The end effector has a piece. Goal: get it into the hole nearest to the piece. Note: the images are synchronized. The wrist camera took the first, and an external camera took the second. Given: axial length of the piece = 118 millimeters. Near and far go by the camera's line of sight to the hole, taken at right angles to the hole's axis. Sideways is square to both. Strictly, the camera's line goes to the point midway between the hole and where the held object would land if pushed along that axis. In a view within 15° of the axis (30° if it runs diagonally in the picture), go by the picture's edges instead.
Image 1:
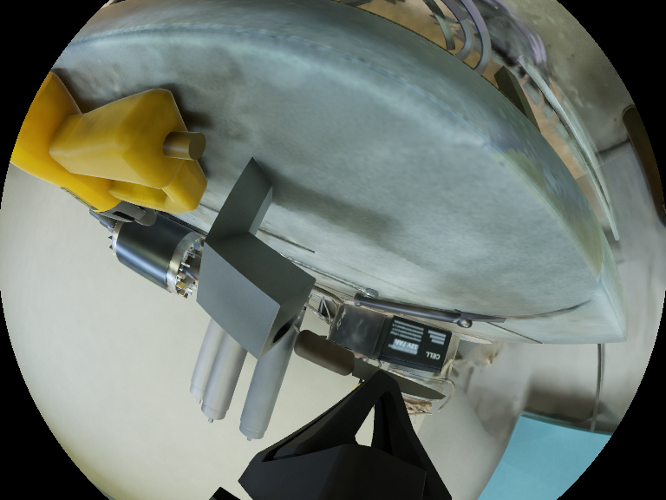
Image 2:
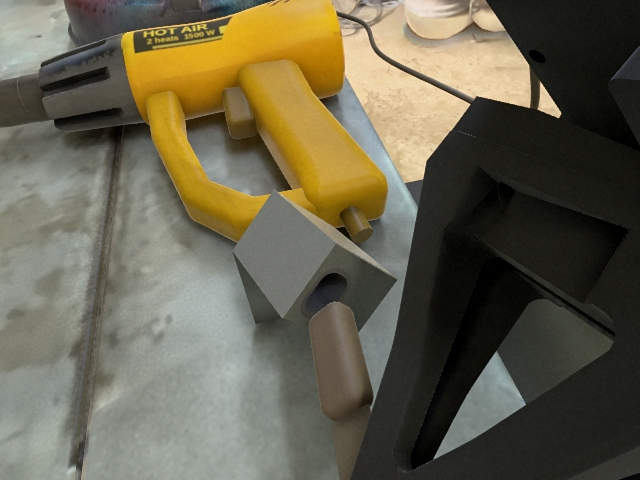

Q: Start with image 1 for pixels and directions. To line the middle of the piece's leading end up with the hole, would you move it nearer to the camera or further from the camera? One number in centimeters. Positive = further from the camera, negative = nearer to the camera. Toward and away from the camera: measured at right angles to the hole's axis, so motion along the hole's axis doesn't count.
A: -0.32
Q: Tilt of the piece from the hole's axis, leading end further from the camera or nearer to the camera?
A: Nearer
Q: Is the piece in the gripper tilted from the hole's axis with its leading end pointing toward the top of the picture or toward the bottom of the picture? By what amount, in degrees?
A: Down, 9°
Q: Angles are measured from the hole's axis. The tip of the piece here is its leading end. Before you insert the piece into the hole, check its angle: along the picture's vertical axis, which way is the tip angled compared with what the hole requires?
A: Down
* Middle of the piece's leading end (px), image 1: (296, 339)
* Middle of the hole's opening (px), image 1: (283, 330)
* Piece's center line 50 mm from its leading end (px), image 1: (376, 375)
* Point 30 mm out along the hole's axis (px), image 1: (336, 367)
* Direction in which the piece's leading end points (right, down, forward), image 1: [-0.83, -0.53, -0.18]
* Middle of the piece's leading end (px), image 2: (329, 311)
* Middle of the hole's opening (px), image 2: (326, 294)
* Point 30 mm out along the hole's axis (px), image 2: (383, 355)
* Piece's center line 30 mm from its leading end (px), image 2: (347, 403)
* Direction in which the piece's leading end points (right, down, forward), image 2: [-0.14, -0.65, 0.75]
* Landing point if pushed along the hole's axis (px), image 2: (317, 298)
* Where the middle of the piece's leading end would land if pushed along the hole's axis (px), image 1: (285, 330)
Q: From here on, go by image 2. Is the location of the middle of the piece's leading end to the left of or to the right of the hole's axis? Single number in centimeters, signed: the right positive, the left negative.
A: -0.29
